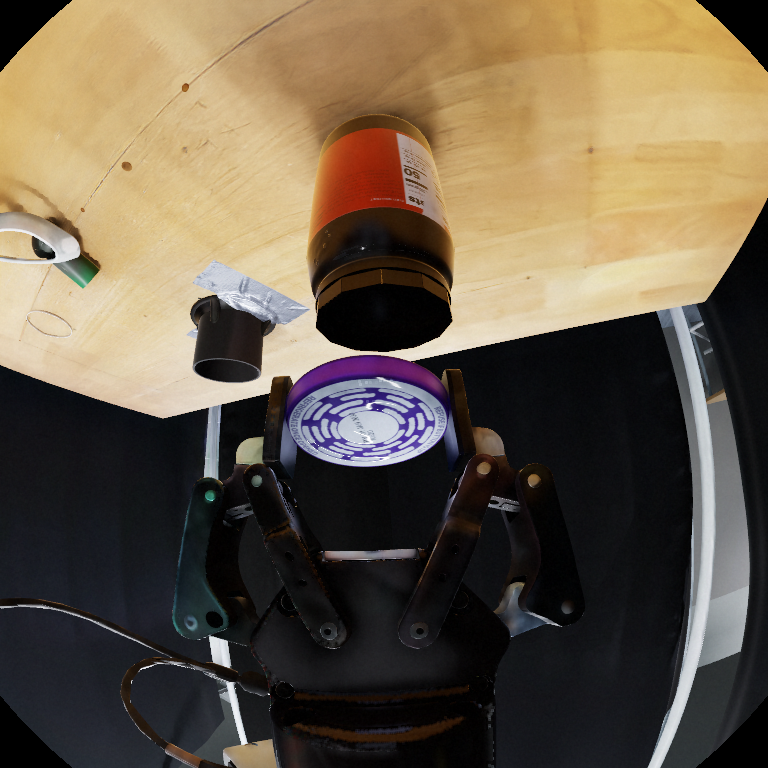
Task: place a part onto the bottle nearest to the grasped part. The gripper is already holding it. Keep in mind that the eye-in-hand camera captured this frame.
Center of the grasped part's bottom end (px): (367, 411)
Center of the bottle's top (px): (384, 324)
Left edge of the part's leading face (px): (288, 415)
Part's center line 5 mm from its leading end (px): (368, 422)
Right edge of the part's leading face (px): (447, 407)
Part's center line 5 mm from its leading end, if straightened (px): (368, 423)
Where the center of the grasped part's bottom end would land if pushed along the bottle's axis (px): (365, 331)
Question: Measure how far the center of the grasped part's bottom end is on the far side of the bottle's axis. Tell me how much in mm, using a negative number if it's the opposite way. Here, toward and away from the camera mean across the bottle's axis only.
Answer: 6.2
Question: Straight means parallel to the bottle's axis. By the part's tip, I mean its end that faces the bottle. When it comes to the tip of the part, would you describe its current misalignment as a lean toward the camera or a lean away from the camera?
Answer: Away
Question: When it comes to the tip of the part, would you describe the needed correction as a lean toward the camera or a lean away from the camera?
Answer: Toward
